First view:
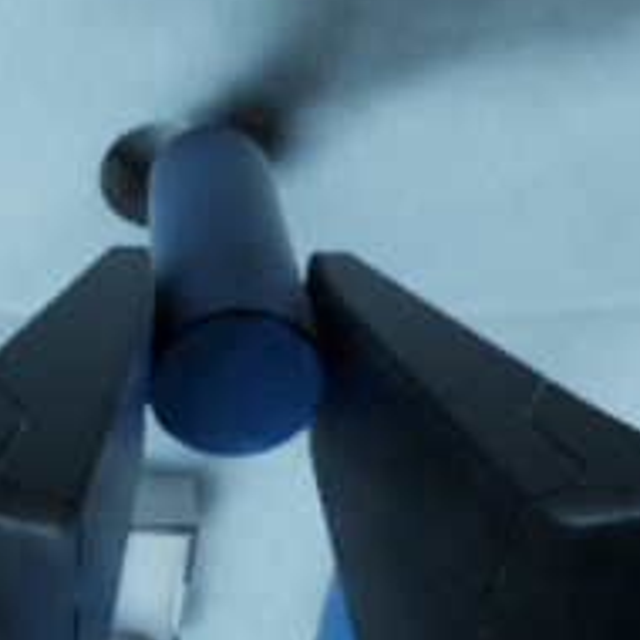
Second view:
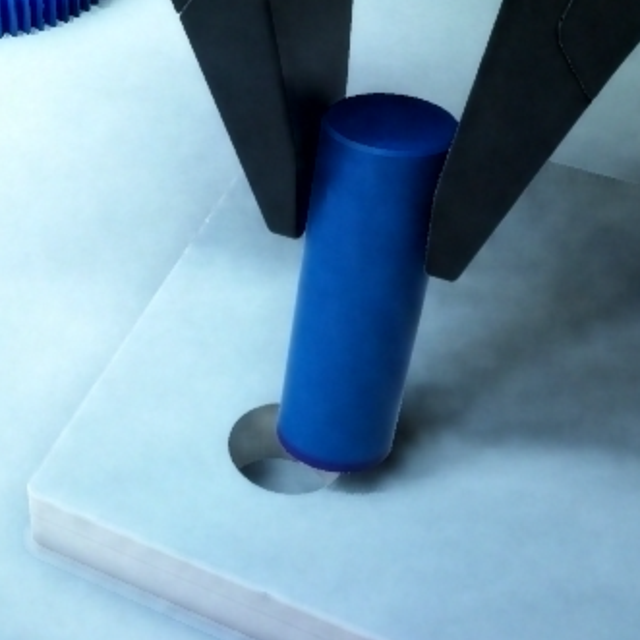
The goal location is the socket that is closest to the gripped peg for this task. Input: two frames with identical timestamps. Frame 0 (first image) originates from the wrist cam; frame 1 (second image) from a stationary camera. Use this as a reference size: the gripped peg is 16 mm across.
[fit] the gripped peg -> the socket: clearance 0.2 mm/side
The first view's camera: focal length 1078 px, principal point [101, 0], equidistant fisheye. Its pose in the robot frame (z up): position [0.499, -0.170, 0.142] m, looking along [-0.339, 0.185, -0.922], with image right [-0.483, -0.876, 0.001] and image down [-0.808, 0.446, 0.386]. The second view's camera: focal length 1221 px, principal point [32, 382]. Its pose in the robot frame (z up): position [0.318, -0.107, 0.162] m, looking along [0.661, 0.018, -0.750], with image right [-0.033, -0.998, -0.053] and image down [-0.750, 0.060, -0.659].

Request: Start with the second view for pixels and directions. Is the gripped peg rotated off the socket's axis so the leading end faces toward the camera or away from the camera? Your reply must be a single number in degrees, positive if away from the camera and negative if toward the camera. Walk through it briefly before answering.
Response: Leading end at [333, 437]
30 mm back along its center line: [366, 258]
If it were straight, that would be at [365, 285]
The difference has a component of 29.9 px away from the camera
At about 5.45 px/mm, that's 29.9 / 5.45 = 5.5 mm
Its back end leans asin(5.5 / 30) = 11° that way, so its leading end points toward the camera
=> -11
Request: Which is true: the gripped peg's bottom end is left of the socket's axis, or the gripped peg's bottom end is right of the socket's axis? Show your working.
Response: Leading end at [333, 437], socket at [287, 446]
Gap along the axis ≈ 3.5 mm
Pushed straight in, it lands at [330, 452]
Its miss has a component of 43.0 px right
Scale that way ≈ 7.09 px/mm
Offset = 43.0 / 7.09 = 6.1 mm
=> Right
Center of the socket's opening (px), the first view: [163, 177]
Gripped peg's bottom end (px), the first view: [210, 182]
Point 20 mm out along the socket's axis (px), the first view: [172, 267]
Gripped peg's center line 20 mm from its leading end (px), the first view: [219, 248]
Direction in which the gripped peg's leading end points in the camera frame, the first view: [0.04, -0.22, 0.98]
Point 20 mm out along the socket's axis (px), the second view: [302, 353]
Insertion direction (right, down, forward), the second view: [0.05, 0.66, 0.75]
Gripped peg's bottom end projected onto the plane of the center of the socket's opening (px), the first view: [208, 167]
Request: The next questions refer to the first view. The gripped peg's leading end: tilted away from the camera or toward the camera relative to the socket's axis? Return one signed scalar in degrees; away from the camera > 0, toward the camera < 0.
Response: 10
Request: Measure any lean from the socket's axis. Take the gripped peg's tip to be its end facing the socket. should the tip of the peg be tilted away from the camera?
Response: no
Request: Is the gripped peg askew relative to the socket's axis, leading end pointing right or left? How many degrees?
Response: Right, 1°
